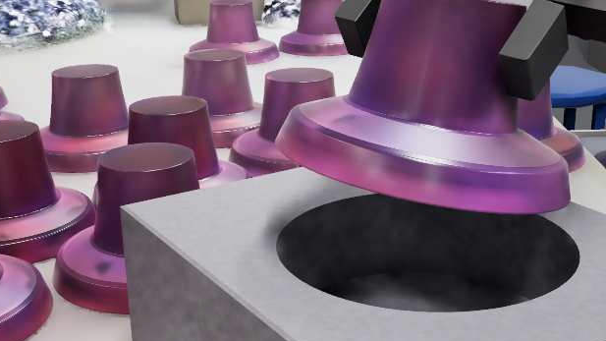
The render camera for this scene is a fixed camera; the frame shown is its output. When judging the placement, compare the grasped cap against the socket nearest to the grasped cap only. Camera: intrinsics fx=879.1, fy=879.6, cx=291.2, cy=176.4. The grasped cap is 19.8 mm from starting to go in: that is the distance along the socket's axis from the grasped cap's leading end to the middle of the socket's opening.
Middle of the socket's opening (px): [424, 242]
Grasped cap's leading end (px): [420, 166]
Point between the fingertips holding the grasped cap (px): [433, 51]
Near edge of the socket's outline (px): [423, 311]
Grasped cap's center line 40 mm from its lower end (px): [451, 17]
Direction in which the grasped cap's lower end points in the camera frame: [-0.16, 0.96, 0.24]
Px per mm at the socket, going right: 3.7
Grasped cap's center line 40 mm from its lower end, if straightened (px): [423, 17]
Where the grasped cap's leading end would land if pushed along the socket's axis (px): [418, 234]

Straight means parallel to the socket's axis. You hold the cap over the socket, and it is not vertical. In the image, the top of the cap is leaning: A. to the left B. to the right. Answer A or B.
B

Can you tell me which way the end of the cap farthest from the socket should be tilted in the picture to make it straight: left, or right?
Left

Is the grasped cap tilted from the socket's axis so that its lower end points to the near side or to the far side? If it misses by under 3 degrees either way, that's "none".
Near side

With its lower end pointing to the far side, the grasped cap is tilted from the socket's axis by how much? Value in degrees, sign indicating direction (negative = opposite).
-6

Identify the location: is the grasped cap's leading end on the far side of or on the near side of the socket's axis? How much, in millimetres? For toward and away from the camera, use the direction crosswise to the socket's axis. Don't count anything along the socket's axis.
Far side, 5.3 mm

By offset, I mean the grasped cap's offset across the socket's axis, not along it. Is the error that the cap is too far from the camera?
Yes
